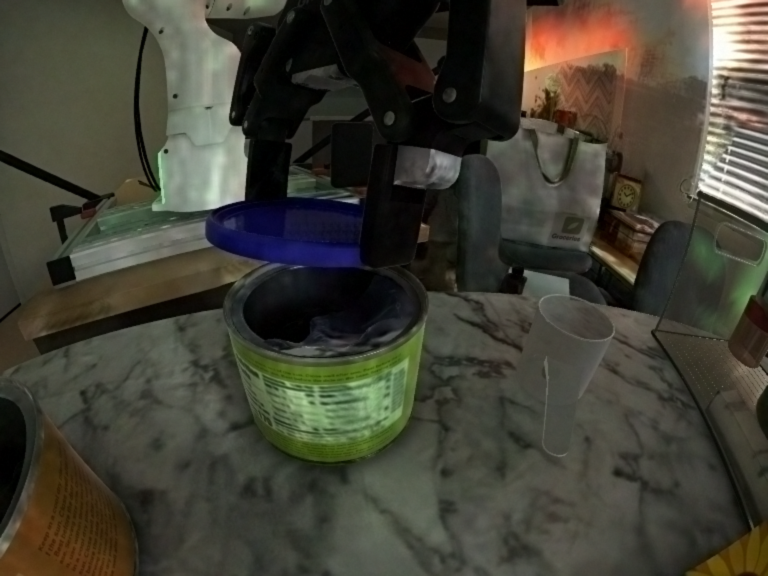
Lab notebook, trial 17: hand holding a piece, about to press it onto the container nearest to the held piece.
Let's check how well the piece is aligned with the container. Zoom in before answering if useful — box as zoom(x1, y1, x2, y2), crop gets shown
zoom(140, 90, 540, 490)
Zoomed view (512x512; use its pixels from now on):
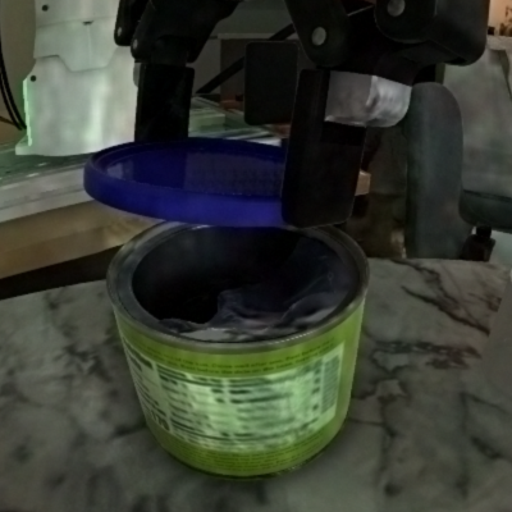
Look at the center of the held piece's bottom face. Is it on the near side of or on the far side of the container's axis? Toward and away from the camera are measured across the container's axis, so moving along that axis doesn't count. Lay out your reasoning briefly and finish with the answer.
Leading end at (218, 182), container at (237, 257)
Gap along the axis ≈ 20.3 mm
Pushed straight on, it lands at (221, 237)
Its miss has a component of 21.1 px to the far side
Scale that way ≈ 1.42 px/mm
Offset = 21.1 / 1.42 = 14.9 mm
Answer: far side
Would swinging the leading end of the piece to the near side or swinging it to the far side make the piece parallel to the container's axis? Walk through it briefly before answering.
If it were straight, the piece would be seen about 71° from end-on
It's seen about 75° from end-on
Its top leans 75 - 71 = 4° to the far side, so its leading end points to the near side
Answer: far side
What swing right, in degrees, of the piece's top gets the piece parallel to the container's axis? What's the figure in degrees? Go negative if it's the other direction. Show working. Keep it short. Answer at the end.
Leading end at (218, 182)
10 mm back along its center line: (221, 151)
If it were straight, that would be at (217, 152)
The difference has a component of 3.5 px right
At about 3.12 px/mm, that's 3.5 / 3.12 = 1.1 mm
Its top leans asin(1.1 / 10) = 6° that way, so its leading end points left
Answer: -6
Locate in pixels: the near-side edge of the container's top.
(245, 346)
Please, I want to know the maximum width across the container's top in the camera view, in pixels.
263
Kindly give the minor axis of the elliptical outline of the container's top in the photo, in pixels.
139
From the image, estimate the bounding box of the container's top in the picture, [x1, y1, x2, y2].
[106, 206, 369, 346]
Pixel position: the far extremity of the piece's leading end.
(218, 156)
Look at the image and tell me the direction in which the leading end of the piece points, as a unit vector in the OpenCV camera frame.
[-0.14, 0.91, 0.39]
